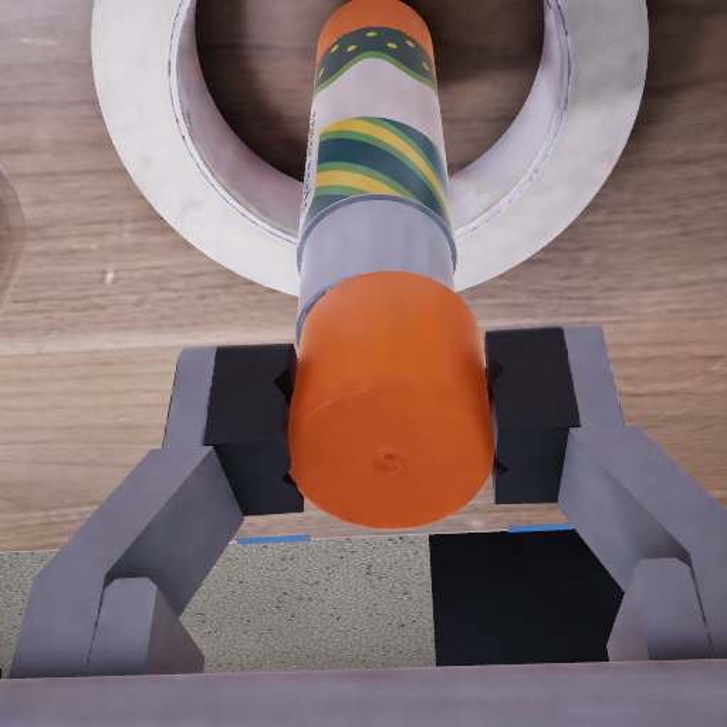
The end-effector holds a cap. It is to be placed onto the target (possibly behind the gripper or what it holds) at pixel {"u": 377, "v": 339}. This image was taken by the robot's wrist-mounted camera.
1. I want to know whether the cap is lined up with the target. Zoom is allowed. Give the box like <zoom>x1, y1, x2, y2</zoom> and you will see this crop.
<zoom>190, 200, 530, 540</zoom>
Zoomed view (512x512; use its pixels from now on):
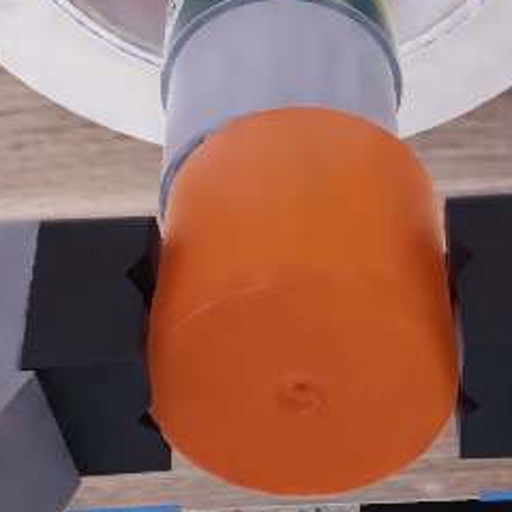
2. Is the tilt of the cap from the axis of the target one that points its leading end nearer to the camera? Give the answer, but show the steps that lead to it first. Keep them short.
If it were straight, the cap would be seen about 43° from end-on
It's seen about 36° from end-on
Its tail end leans 43 - 36 = 7° nearer to the camera, so its leading end points further from the camera
Answer: No
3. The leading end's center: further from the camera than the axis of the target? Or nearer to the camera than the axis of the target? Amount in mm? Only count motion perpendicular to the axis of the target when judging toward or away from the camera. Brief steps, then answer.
Leading end at (302, 223), target at (282, 209)
Gap along the axis ≈ 2.1 mm
Pushed straight on, it lands at (301, 208)
Its miss has a component of 0.5 px nearer to the camera
Scale that way ≈ 7.46 px/mm
Offset = 0.5 / 7.46 = 0.1 mm
Answer: Nearer, 0.1 mm
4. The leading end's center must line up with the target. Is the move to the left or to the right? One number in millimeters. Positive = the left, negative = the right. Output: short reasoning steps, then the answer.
Leading end at (302, 223), target at (282, 209)
Gap along the axis ≈ 2.1 mm
Pushed straight on, it lands at (301, 208)
Its miss has a component of 19.4 px to the right
Scale that way ≈ 10.13 px/mm
Offset = 19.4 / 10.13 = 1.9 mm
Answer: 1.9
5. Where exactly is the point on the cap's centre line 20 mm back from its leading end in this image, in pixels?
(300, 360)
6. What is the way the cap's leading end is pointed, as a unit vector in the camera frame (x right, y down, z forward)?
[0.03, -0.60, 0.80]
